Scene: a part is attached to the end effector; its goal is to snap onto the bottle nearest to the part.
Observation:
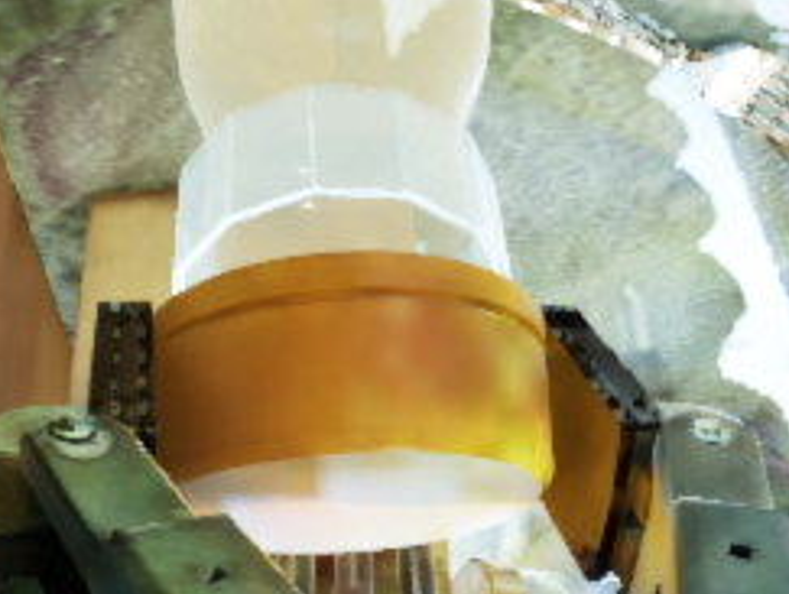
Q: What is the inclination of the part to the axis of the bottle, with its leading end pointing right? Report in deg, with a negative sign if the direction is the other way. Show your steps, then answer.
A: Leading end at (341, 338)
20 mm back along its center line: (347, 482)
If it were straight, that would be at (346, 464)
The difference has a component of 0.1 px right
At about 7.96 px/mm, that's 0.1 / 7.96 = 0.0 mm
Its tail end leans asin(0.0 / 20) = 0° that way
So: 0
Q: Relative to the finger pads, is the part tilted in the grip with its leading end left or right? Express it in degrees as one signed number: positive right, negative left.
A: +1
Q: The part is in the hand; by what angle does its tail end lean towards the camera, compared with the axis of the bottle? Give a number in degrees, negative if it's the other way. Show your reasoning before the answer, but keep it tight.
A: If it were straight, the part would be seen about 51° from end-on
It's seen about 67° from end-on
Its tail end leans 67 - 51 = 16° farther from the camera, so its leading end points closer to the camera
So: -16
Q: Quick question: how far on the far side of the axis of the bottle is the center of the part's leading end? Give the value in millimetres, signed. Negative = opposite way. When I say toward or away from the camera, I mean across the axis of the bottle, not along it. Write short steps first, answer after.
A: Leading end at (341, 338), bottle at (340, 310)
Gap along the axis ≈ 7.1 mm
Pushed straight on, it lands at (338, 298)
Its miss has a component of 11.8 px closer to the camera
Scale that way ≈ 4.69 px/mm
Offset = 11.8 / 4.69 = 2.5 mm
So: -2.5
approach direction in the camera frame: [0.08, -0.71, 0.70]
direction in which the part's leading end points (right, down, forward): [0.03, -0.87, 0.49]
